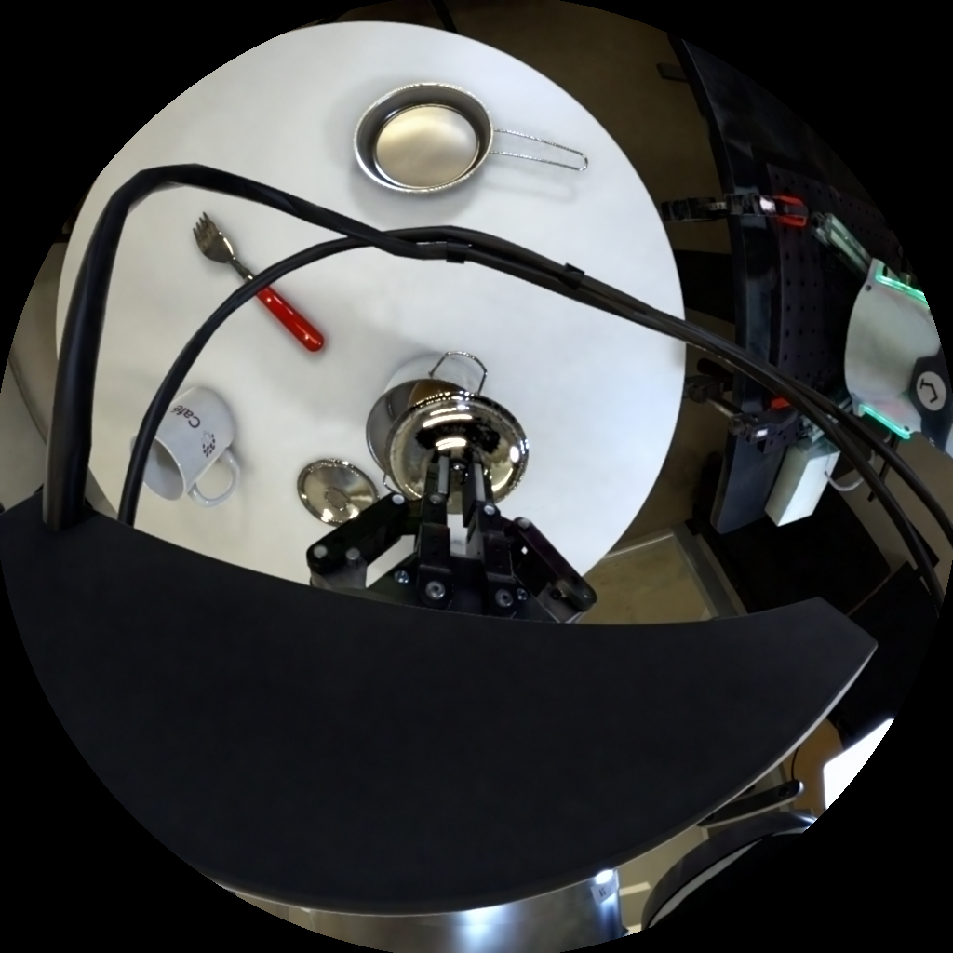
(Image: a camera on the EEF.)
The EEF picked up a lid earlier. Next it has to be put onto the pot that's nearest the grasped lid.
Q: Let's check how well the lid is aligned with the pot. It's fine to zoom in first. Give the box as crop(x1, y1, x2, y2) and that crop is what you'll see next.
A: crop(290, 300, 580, 590)
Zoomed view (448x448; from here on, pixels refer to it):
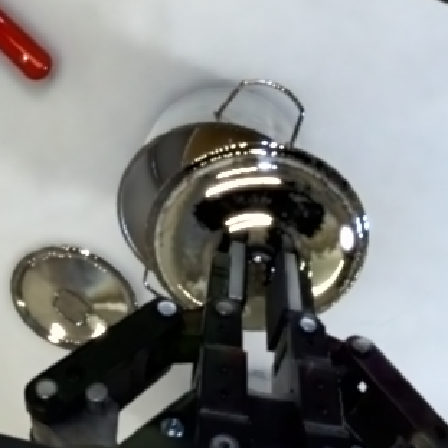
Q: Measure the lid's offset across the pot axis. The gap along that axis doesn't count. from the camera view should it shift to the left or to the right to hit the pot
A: to the left
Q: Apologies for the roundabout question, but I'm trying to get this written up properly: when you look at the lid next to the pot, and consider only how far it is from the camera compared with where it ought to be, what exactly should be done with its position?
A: Move it farther from the camera
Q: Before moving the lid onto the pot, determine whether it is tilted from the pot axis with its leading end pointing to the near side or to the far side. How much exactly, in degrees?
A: Far side, 1°
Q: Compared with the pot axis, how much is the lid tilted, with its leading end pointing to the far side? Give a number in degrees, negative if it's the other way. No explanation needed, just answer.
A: 1
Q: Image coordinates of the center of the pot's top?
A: (213, 216)
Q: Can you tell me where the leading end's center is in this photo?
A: (256, 247)
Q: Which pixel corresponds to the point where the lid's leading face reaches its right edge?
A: (366, 255)
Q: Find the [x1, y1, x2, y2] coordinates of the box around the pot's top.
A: [115, 121, 314, 293]
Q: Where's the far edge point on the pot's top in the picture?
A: (209, 294)
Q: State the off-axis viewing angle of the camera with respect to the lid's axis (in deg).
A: 33°
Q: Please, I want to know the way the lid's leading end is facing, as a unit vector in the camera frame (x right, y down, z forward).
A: [-0.05, -0.58, 0.81]
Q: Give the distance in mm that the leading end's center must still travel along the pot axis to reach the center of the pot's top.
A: 28.7 mm
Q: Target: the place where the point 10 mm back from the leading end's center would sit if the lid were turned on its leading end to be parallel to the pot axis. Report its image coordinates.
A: (256, 260)
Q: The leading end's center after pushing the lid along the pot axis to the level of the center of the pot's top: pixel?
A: (257, 213)
